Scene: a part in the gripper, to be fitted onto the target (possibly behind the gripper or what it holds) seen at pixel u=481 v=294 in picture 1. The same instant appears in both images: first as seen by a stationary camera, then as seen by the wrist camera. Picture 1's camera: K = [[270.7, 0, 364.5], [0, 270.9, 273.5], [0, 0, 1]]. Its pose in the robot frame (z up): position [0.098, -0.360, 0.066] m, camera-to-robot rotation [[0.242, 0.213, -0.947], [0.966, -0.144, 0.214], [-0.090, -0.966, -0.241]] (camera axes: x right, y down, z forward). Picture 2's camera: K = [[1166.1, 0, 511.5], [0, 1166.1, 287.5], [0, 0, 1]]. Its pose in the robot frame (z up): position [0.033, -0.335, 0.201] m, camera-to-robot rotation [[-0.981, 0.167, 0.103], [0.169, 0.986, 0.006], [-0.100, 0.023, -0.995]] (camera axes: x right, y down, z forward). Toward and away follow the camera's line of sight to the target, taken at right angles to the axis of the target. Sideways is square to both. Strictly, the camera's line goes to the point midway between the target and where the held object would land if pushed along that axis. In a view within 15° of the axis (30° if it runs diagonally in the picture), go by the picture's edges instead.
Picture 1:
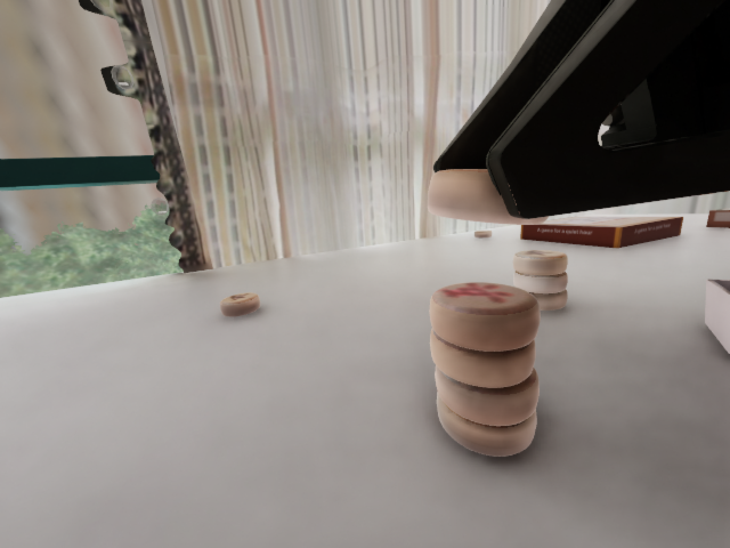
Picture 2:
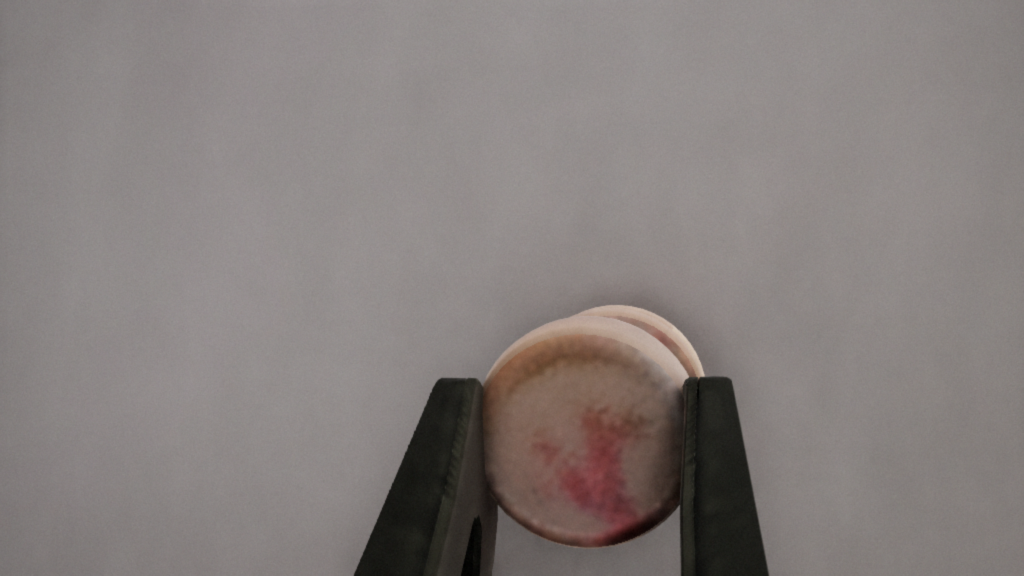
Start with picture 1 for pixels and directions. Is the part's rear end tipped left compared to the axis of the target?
No
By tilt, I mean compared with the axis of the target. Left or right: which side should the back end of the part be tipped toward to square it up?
Left
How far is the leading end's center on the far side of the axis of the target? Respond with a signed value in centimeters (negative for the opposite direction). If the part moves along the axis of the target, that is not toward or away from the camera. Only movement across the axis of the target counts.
-0.21
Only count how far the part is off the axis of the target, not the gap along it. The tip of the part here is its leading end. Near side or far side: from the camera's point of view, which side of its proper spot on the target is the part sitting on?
Near side
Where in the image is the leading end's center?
(482, 218)
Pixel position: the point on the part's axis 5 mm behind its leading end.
(486, 196)
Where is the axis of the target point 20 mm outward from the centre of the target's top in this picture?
(482, 217)
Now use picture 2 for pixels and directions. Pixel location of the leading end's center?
(591, 418)
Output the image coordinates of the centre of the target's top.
(610, 406)
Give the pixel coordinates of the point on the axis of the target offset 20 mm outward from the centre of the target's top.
(607, 427)
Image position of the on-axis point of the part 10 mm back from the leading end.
(582, 443)
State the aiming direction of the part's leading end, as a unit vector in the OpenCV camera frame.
[0.17, -0.17, 0.97]
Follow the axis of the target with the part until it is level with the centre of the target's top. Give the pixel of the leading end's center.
(596, 399)
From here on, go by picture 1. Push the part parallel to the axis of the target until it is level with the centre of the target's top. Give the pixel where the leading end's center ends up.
(481, 296)
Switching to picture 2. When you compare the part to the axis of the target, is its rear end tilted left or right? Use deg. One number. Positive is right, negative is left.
-4
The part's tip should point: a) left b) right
a
